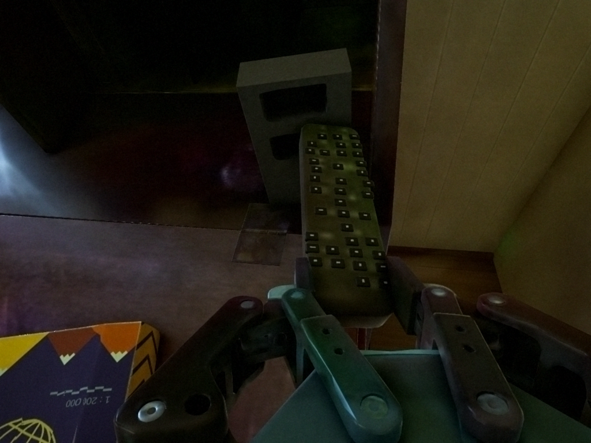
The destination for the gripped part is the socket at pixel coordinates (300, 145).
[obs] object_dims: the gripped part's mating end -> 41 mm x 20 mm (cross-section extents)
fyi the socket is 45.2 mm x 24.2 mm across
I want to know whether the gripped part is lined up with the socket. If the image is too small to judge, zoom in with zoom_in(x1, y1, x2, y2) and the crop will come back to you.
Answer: zoom_in(190, 80, 500, 390)
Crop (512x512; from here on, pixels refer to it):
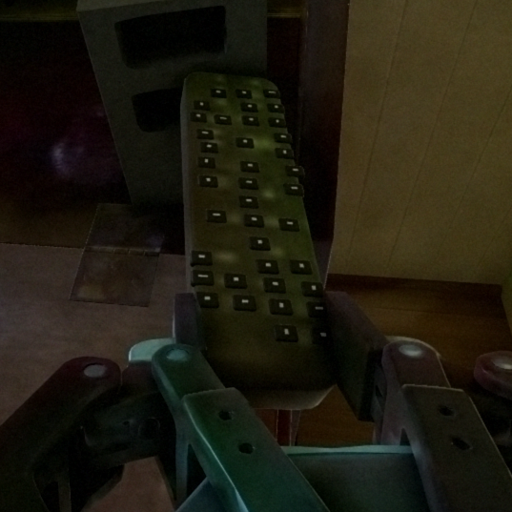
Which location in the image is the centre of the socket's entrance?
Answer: (182, 108)
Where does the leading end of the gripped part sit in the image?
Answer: (226, 90)
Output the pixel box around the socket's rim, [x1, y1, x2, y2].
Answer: [130, 81, 232, 133]
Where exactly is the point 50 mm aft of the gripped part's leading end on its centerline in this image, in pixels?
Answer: (236, 169)
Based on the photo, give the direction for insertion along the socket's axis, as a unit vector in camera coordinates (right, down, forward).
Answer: [-0.02, -0.79, 0.62]
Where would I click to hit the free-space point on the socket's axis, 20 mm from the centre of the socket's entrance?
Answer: (184, 137)
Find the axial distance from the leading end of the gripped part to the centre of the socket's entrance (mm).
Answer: 2.1 mm
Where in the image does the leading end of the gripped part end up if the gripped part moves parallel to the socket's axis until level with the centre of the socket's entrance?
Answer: (226, 87)
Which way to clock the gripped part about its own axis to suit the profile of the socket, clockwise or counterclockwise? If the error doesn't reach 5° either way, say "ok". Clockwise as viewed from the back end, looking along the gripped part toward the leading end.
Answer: counterclockwise
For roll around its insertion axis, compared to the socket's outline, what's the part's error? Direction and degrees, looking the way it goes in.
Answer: Clockwise 15°
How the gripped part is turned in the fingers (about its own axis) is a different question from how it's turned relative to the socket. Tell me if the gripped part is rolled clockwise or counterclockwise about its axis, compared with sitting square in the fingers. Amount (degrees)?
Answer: clockwise, 6°
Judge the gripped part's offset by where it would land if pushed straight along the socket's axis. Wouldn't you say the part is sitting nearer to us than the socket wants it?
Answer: Yes
